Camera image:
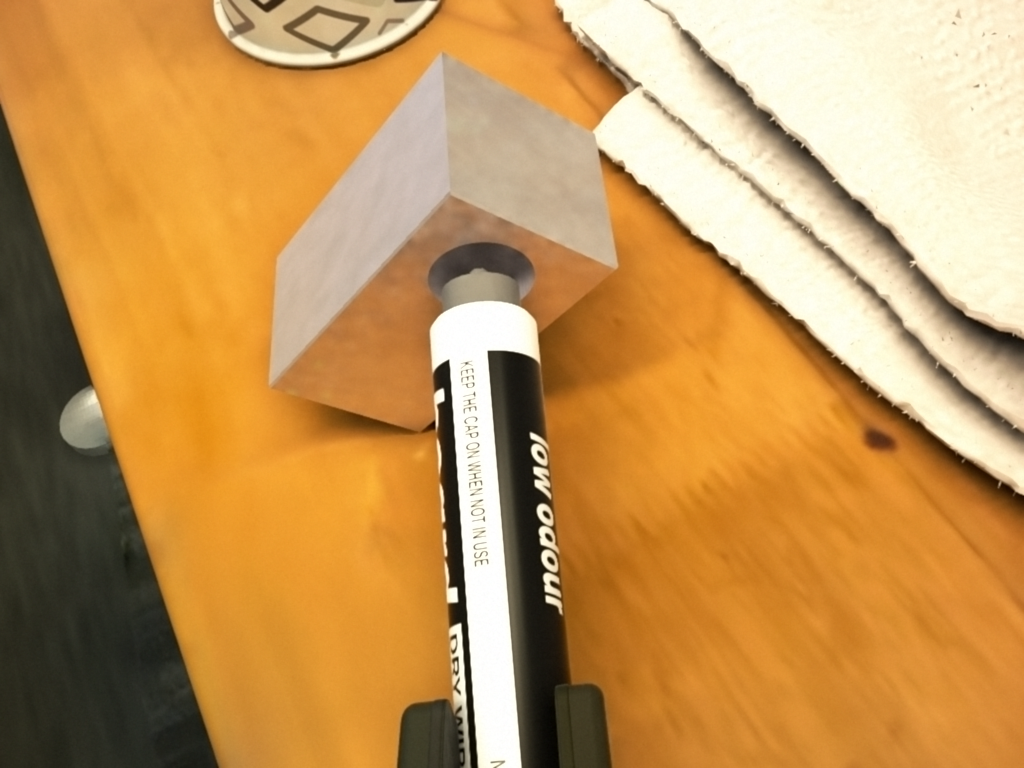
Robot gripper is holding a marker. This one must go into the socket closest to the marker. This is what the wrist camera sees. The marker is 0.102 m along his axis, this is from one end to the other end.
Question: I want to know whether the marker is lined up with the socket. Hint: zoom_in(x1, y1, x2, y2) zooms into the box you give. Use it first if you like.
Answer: zoom_in(220, 160, 720, 660)
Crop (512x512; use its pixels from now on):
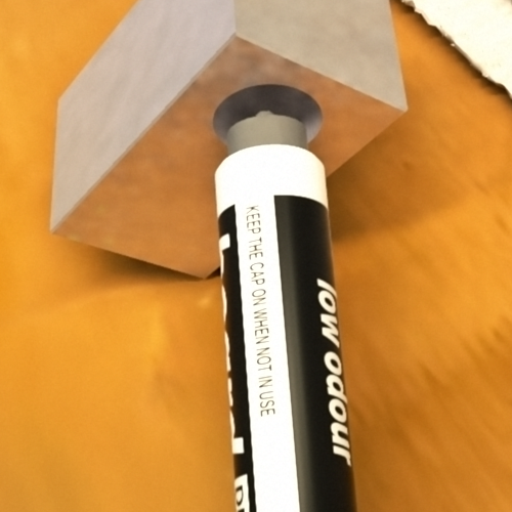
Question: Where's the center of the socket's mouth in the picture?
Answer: (267, 121)
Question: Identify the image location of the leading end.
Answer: (264, 112)
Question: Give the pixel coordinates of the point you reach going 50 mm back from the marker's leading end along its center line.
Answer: (288, 403)
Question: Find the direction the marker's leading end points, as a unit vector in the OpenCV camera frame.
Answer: [-0.08, -0.92, 0.38]
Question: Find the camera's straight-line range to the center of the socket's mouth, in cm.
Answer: 17.9 cm
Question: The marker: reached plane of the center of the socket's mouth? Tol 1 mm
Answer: yes
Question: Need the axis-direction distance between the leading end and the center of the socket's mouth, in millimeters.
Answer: 0.4 mm
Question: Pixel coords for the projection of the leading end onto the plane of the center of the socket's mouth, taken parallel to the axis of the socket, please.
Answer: (264, 110)
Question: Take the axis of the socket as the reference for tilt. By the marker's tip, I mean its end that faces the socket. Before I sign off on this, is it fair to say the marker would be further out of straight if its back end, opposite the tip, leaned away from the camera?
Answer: Yes
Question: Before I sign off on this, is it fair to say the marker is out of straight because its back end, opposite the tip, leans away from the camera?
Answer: Yes
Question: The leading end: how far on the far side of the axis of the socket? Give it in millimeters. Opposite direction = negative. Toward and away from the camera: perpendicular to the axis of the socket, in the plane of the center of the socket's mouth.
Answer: -3.1
